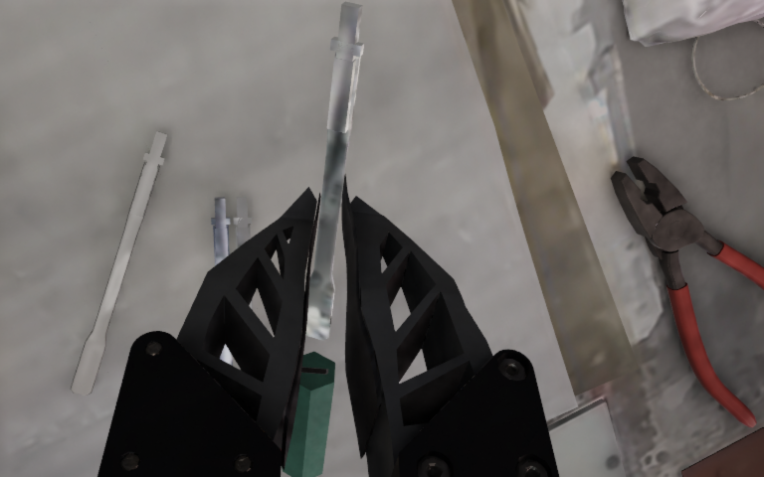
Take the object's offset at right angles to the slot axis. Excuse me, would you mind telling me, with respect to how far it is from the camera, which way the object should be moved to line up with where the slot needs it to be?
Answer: Farther from the camera
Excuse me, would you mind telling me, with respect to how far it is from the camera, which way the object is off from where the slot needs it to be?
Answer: Too near the camera
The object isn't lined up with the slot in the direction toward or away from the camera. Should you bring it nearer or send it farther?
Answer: Farther
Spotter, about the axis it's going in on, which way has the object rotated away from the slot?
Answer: Clockwise
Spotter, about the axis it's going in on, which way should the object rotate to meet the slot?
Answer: Counterclockwise
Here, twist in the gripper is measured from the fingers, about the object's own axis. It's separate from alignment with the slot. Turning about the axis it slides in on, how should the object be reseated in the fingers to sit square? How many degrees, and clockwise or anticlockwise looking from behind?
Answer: 20 degrees anticlockwise
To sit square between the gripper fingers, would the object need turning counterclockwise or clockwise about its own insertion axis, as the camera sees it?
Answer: Counterclockwise
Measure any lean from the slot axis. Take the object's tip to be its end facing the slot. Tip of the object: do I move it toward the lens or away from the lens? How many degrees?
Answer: Away from the lens, 4°
